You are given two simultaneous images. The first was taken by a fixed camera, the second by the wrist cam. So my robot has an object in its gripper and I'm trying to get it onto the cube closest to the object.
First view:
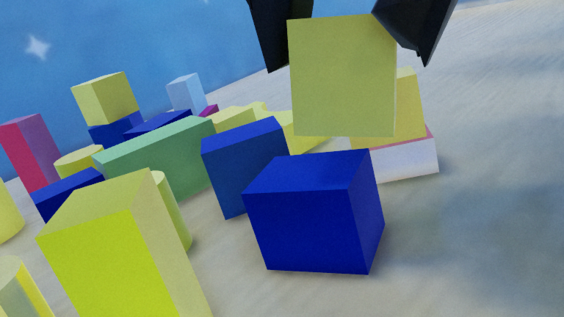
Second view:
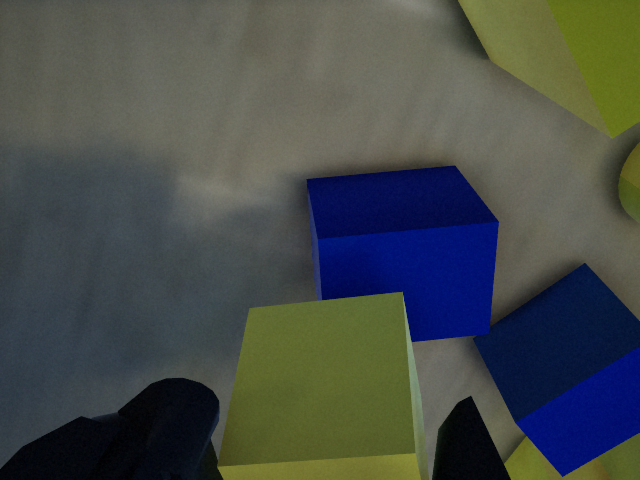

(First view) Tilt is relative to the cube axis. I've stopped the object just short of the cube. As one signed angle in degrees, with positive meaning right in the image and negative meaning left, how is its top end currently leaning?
12°
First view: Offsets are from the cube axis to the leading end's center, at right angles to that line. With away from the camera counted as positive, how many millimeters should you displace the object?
1.6 mm
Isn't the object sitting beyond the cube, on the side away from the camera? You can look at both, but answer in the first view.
No
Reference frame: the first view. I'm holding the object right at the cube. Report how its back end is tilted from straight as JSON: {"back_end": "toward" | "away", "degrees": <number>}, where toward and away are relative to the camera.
{"back_end": "away", "degrees": 4}
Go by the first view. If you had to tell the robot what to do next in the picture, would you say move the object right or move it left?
I'd say move it left.
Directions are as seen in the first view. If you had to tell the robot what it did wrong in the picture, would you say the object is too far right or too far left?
I'd say it's too far right.
